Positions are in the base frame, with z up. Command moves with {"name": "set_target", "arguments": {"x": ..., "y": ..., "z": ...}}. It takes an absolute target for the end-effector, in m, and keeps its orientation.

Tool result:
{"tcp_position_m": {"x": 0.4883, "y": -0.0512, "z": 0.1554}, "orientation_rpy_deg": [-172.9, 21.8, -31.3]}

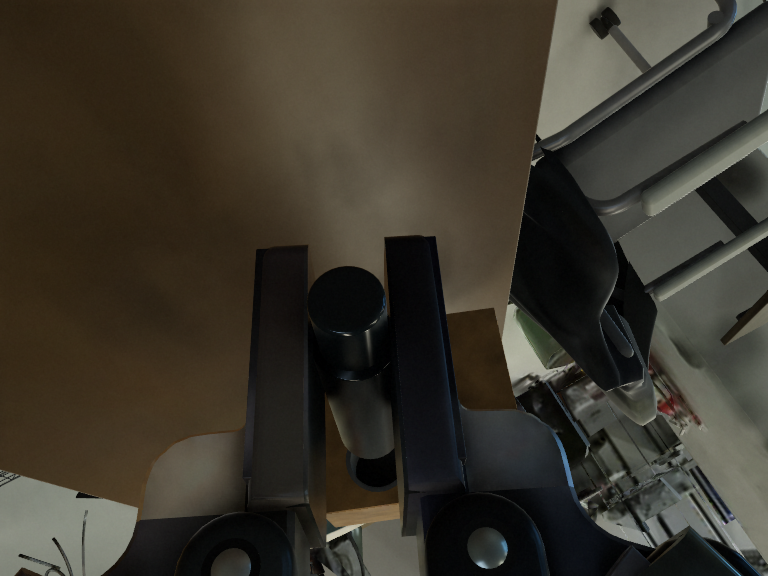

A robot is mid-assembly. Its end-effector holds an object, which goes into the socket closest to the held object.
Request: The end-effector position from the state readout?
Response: {"x": 0.4883, "y": -0.0512, "z": 0.1554}
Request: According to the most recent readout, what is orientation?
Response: [-172.9, 21.8, -31.3]
